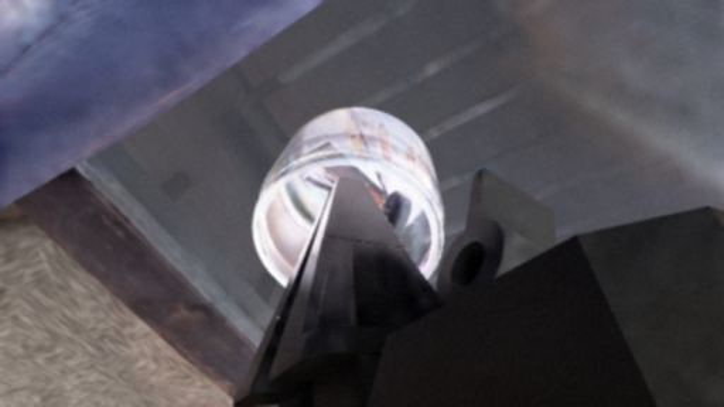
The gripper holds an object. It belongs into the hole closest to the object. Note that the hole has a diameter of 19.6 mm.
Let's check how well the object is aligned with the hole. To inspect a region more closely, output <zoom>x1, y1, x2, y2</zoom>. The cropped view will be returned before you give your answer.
<zoom>220, 90, 520, 390</zoom>
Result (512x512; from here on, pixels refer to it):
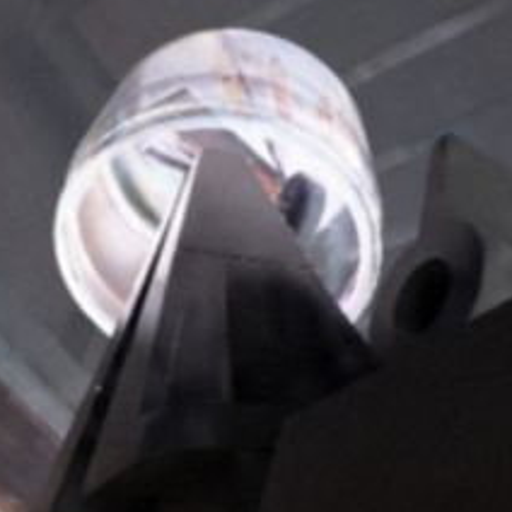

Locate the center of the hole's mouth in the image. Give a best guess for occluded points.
(420, 297)

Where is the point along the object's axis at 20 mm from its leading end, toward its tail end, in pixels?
(226, 183)

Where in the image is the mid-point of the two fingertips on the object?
(212, 158)

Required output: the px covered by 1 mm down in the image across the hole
4.4

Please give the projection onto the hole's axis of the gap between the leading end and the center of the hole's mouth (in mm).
30 mm

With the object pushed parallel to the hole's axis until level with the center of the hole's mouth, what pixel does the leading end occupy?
(410, 275)

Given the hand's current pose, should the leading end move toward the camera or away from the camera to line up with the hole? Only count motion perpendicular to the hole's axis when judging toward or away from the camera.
toward

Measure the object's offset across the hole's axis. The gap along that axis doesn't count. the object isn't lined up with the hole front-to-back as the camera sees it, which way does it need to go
forward, toward the camera

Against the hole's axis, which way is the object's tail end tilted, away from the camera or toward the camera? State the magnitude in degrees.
toward, 4.7°

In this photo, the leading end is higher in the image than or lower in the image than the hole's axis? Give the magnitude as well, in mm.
higher, 3 mm

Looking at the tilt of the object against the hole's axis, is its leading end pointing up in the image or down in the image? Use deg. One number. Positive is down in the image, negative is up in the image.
-5.7

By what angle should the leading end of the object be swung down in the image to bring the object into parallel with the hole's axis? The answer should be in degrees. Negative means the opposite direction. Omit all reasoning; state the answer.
5.7
